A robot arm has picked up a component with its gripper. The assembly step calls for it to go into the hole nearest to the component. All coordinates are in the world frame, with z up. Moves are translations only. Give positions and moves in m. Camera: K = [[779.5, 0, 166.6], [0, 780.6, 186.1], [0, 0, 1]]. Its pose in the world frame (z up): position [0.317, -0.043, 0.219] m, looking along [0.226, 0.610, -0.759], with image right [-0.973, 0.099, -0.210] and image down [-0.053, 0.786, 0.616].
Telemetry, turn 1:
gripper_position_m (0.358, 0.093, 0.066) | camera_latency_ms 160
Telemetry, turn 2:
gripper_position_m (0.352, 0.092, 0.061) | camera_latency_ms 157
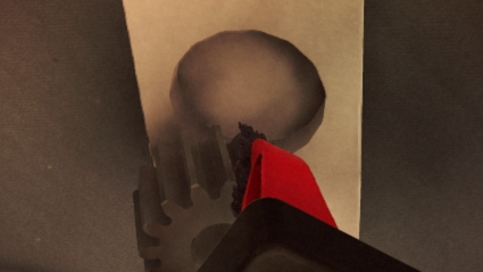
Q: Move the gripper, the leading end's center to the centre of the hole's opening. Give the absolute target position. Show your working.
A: Now at (0.352, 0.092, 0.061)
Move by (-0.009, -0.018, -0.018)
x: 0.352 - 0.009 = 0.343
y: 0.092 - 0.018 = 0.074
z: 0.061 - 0.018 = 0.043
So: (0.343, 0.074, 0.043)
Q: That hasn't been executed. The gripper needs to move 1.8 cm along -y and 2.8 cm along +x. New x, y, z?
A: (0.380, 0.074, 0.061)
